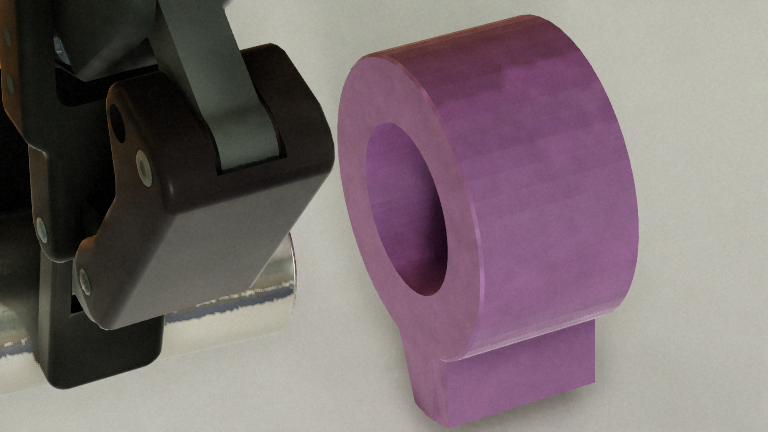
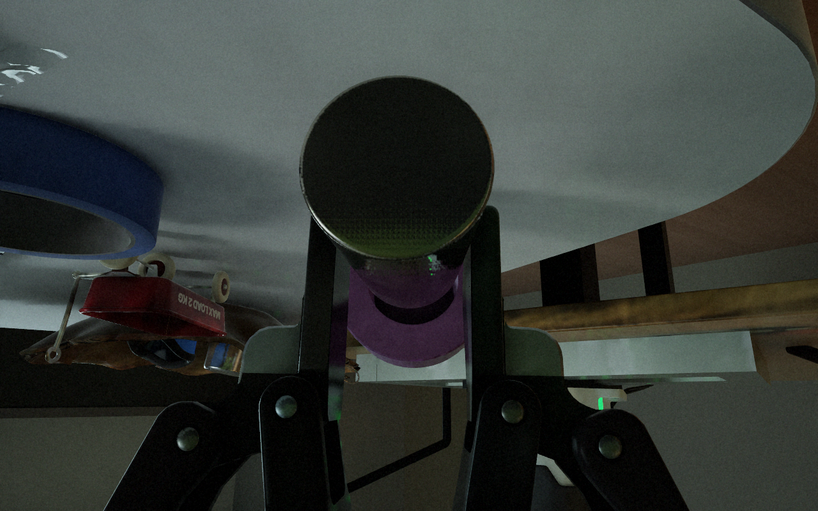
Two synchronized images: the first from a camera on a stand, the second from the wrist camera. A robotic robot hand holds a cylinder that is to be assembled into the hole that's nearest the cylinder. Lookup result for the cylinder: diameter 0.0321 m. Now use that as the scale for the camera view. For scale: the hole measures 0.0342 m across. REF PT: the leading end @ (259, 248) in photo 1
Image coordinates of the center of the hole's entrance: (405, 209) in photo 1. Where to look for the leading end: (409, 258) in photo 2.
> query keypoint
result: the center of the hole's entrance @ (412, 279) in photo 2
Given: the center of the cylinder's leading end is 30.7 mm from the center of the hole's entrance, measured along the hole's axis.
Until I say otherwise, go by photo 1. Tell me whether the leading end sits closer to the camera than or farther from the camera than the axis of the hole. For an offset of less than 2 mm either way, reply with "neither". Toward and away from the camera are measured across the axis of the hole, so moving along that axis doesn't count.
neither
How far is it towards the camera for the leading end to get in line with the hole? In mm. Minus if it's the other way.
-0.6
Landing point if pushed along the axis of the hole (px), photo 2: (411, 280)
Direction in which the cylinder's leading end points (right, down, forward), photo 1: [0.88, -0.19, 0.44]
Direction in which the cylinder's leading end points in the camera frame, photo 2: [0.03, 0.19, 0.98]
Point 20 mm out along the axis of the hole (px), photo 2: (411, 265)
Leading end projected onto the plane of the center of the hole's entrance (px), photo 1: (406, 207)
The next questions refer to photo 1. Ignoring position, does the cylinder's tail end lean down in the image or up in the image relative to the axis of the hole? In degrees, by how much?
Up, 3 degrees
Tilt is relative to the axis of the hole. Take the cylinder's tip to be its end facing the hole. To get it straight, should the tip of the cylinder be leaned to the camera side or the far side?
Lean it 4° to the camera side.
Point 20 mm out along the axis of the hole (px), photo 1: (310, 235)
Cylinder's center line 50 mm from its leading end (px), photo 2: (403, 215)
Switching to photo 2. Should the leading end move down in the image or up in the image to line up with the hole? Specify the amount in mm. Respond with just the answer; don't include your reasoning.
Up, 0.6 mm
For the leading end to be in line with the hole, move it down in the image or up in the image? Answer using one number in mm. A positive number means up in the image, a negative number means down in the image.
0.6
